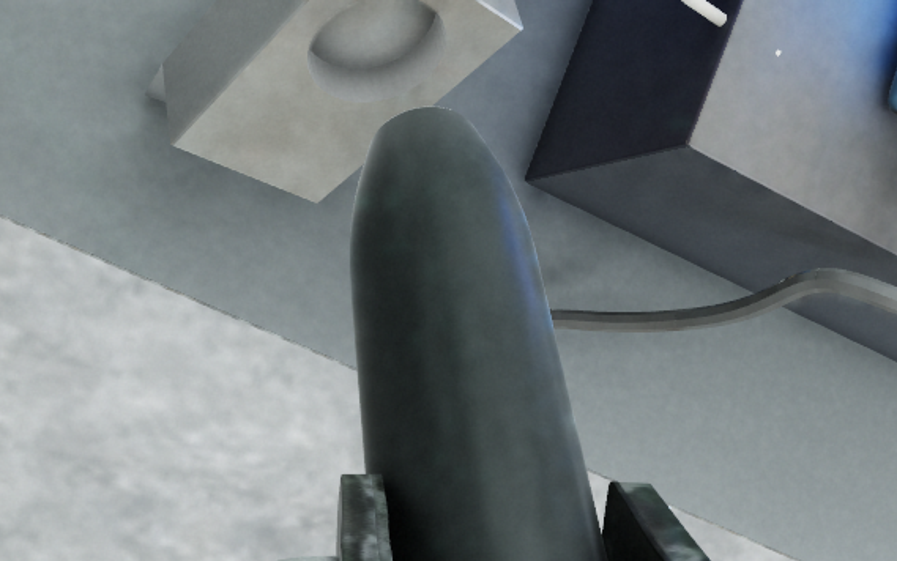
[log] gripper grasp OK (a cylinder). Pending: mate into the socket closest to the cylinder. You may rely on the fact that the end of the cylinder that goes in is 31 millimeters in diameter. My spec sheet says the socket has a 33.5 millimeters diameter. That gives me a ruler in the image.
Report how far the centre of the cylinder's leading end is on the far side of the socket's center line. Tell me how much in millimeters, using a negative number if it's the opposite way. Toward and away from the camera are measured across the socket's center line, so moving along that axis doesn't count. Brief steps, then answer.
Leading end at (422, 145), socket at (376, 52)
Gap along the axis ≈ 25.5 mm
Pushed straight in, it lands at (402, 63)
Its miss has a component of 18.2 px away from the camera
Scale that way ≈ 2.99 px/mm
Offset = 18.2 / 2.99 = 6.1 mm
So: 6.1
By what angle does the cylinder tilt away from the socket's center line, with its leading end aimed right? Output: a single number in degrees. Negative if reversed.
3
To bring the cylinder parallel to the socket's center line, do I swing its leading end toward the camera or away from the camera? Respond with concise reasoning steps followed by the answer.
If it were straight, the cylinder would be seen about 52° from end-on
It's seen about 43° from end-on
Its tail end leans 52 - 43 = 9° toward the camera, so its leading end points away from the camera
So: toward
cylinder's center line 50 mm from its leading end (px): (449, 317)
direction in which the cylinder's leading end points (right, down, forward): [-0.05, -0.83, 0.56]
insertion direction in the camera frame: [-0.14, -0.88, 0.44]
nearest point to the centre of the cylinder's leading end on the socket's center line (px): (396, 134)
